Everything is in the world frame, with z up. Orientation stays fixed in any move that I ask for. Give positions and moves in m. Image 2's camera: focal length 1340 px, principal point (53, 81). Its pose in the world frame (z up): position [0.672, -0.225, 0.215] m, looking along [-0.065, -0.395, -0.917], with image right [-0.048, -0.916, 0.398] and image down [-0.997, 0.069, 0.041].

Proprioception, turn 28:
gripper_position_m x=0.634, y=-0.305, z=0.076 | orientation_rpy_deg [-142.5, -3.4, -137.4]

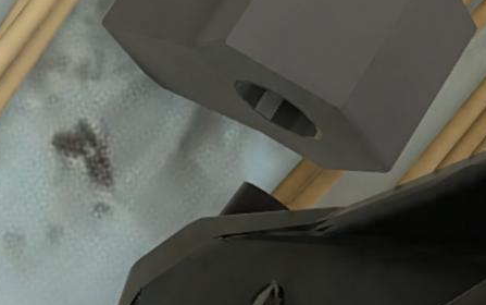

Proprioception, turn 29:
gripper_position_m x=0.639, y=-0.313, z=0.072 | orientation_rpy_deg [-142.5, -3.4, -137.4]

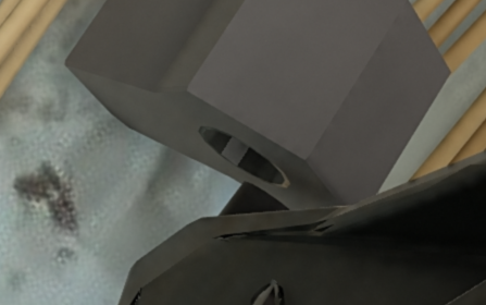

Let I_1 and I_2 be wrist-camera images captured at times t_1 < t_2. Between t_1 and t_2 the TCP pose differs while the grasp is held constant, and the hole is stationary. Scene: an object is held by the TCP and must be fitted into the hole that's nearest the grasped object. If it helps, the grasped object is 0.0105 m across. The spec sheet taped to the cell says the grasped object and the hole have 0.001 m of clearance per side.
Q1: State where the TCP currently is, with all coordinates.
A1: x=0.639, y=-0.313, z=0.072

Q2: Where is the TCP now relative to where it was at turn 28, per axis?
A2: x=0.005, y=-0.008, z=-0.004
